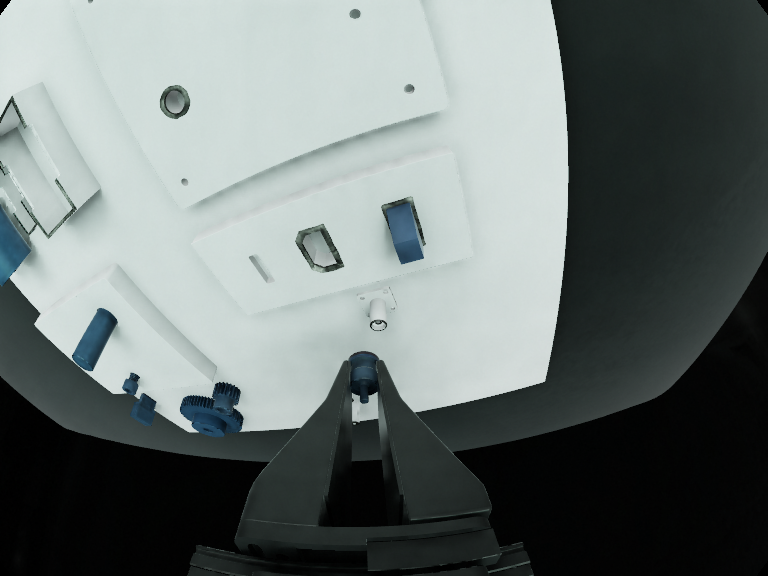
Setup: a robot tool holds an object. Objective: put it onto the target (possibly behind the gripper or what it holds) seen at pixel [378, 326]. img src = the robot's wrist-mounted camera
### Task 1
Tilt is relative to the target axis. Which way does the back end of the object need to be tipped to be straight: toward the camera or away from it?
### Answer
The back end needs to be tipped away from the camera.
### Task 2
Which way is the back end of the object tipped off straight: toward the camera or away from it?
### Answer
The back end is tipped toward the camera.
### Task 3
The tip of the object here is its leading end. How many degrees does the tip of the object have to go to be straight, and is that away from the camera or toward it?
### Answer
7.3°, toward the camera
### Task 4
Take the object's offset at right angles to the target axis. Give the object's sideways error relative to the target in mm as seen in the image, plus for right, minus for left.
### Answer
-7.0 mm
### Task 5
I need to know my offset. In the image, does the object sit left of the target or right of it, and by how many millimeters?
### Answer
Left of it, 7.0 mm
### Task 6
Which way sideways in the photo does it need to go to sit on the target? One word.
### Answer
right
